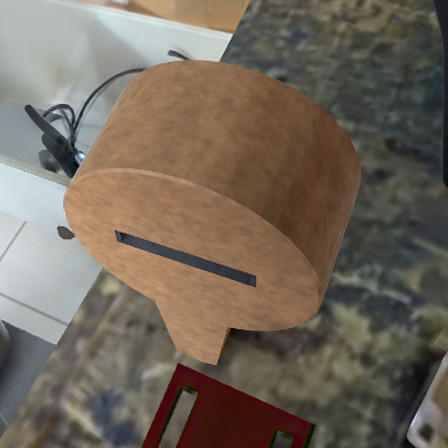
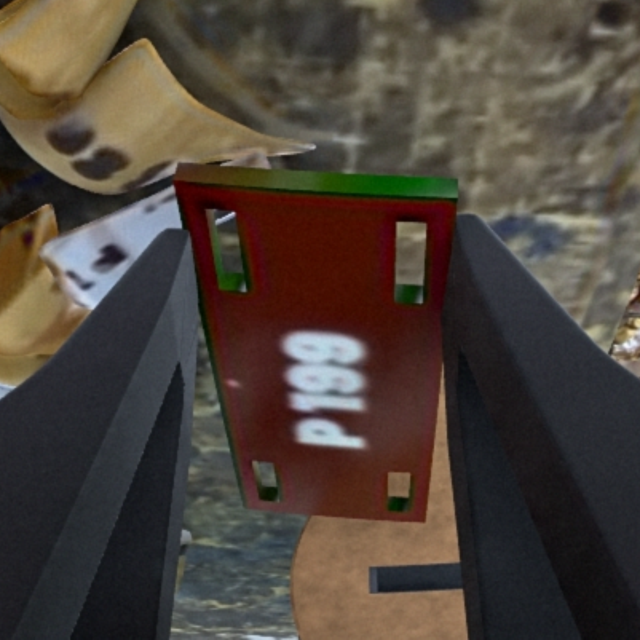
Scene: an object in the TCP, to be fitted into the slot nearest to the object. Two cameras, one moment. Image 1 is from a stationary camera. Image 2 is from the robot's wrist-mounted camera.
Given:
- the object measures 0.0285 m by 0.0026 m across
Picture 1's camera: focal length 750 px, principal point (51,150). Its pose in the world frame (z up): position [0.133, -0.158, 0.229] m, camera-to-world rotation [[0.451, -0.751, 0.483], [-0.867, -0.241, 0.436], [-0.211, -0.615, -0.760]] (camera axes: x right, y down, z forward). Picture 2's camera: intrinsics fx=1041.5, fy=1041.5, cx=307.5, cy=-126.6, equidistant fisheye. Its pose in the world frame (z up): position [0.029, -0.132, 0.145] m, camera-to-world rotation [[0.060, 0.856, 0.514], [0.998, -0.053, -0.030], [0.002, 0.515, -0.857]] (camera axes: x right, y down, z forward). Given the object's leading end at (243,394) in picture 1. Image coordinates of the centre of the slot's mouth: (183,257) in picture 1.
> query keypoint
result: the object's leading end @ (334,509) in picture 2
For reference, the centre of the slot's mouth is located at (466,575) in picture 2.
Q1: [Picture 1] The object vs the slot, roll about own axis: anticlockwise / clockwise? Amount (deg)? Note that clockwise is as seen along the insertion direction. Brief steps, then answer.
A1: Across its leading end, its midline runs from (177,364) to (314,426)
Matched to the slot, that would run from (178,367) to (315,424)
So it's rolled about 6° clockwise
So: 6° clockwise

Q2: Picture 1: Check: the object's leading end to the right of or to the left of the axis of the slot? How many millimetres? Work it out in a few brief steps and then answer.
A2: Leading end at (243,394), slot at (183,257)
Gap along the axis ≈ 23.1 mm
Pushed straight in, it lands at (278,298)
Its miss has a component of 104.0 px to the right
Scale that way ≈ 4.69 px/mm
Offset = 104.0 / 4.69 = 22.2 mm
So: 22.2 mm right

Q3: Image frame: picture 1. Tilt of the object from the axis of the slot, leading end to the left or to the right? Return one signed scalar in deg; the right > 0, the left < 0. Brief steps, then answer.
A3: Leading end at (243,394)
10 mm back along its center line: (226,440)
If it were straight, that would be at (227,441)
The difference has a component of 0.8 px to the left
At about 5.42 px/mm, that's 0.8 / 5.42 = 0.1 mm
Its rear end leans asin(0.1 / 10) = 1° that way, so its leading end points to the right
So: 1
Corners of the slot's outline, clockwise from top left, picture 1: (119,231), (250,274), (250,285), (122,242)
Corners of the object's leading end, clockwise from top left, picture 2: (246,494), (426,508), (425,522), (243,508)
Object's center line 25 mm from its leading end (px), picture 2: (330,439)
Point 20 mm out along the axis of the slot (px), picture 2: (474,533)
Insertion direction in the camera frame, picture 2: [0.06, 0.86, 0.51]
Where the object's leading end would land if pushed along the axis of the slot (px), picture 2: (340,560)

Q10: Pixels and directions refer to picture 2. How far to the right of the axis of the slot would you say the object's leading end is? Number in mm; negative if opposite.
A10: -22.0

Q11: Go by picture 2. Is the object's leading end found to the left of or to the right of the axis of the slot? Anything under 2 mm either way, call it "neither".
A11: Left
